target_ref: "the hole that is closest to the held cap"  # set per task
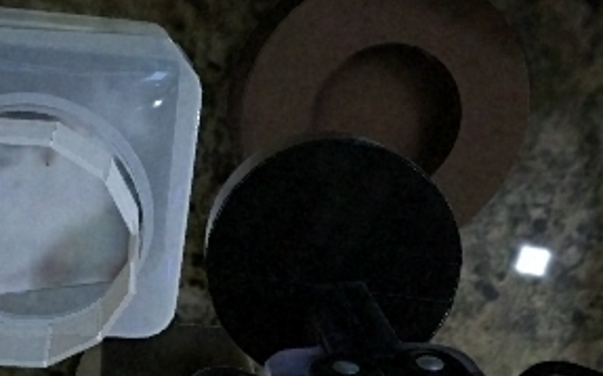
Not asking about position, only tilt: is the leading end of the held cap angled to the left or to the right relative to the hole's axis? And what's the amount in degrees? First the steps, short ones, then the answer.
Leading end at (318, 245)
20 mm back along its center line: (331, 266)
If it were straight, that would be at (341, 276)
The difference has a component of 10.1 px to the left
At about 4.55 px/mm, that's 10.1 / 4.55 = 2.2 mm
Its tail end leans asin(2.2 / 20) = 6° that way, so its leading end points to the right
So: right, 6 degrees
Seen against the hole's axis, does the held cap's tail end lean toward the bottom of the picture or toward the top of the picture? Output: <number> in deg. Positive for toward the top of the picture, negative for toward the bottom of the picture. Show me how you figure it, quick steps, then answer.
Leading end at (318, 245)
20 mm back along its center line: (331, 266)
If it were straight, that would be at (341, 276)
The difference has a component of 9.5 px toward the top of the picture
At about 4.28 px/mm, that's 9.5 / 4.28 = 2.2 mm
Its tail end leans asin(2.2 / 20) = 6° that way, so its leading end points toward the bottom of the picture
So: 6
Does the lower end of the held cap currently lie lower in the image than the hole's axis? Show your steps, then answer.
Leading end at (318, 245), hole at (384, 122)
Gap along the axis ≈ 99.0 mm
Pushed straight in, it lands at (253, 152)
Its miss has a component of 29.0 px toward the bottom of the picture
Scale that way ≈ 2.73 px/mm
Offset = 29.0 / 2.73 = 10.6 mm
So: yes
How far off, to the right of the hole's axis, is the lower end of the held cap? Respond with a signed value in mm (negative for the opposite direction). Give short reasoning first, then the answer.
Leading end at (318, 245), hole at (384, 122)
Gap along the axis ≈ 99.0 mm
Pushed straight in, it lands at (253, 152)
Its miss has a component of 129.4 px to the left
Scale that way ≈ 2.74 px/mm
Offset = 129.4 / 2.74 = 47.2 mm
So: -47.2
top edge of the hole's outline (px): (392, 42)
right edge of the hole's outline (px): (461, 122)
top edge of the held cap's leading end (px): (326, 130)
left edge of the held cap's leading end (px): (204, 243)
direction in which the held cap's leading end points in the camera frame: [0.08, -0.23, 0.97]
